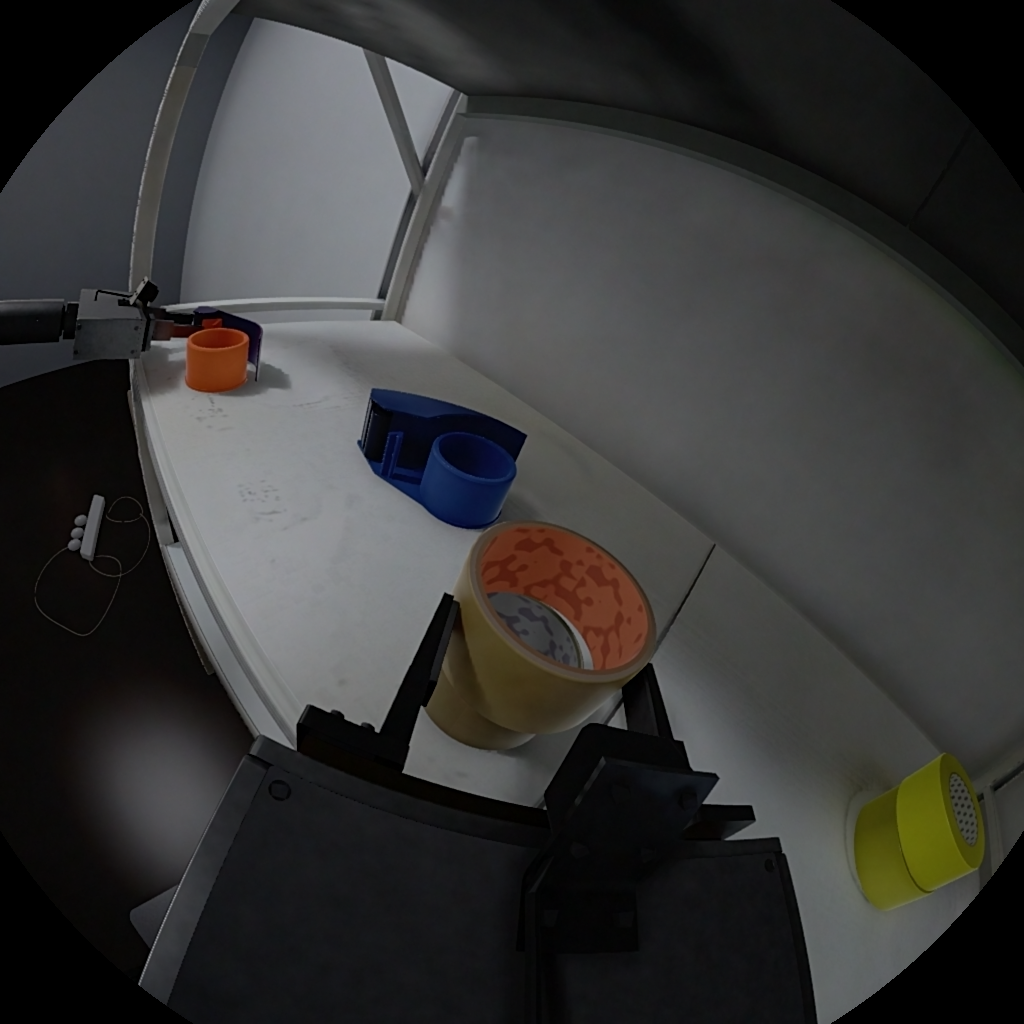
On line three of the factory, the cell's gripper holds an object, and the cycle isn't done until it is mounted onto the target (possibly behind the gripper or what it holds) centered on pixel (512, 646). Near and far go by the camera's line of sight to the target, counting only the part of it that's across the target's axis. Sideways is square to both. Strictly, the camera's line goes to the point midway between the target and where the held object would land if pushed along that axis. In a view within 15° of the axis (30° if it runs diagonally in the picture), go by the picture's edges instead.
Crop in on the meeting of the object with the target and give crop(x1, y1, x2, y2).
crop(370, 520, 740, 890)
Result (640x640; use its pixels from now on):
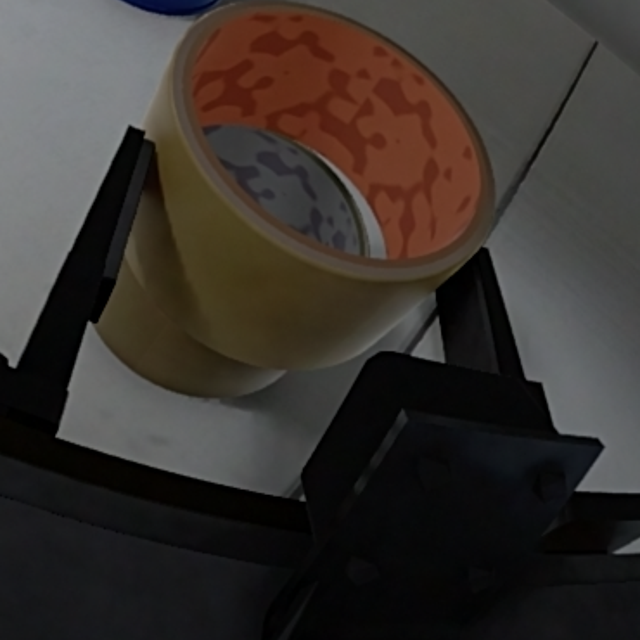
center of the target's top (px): [247, 218]
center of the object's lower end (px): [267, 228]
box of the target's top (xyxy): [109, 111, 372, 346]
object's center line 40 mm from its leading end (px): [332, 139]
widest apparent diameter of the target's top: 279 px
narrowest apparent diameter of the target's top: 216 px
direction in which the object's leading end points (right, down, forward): [-0.37, 0.75, 0.54]
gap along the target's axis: 14.5 mm
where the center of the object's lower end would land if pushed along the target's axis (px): [248, 253]
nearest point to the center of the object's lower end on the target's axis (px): [264, 191]
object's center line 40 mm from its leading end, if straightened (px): [330, 141]
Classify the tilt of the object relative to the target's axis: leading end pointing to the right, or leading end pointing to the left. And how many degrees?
0 deg
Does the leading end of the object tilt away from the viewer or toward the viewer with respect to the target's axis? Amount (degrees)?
toward, 2 deg
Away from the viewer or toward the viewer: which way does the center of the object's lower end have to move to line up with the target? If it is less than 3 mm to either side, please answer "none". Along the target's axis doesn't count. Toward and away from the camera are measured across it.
away
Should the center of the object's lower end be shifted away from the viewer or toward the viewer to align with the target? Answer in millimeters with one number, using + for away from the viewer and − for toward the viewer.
10.8
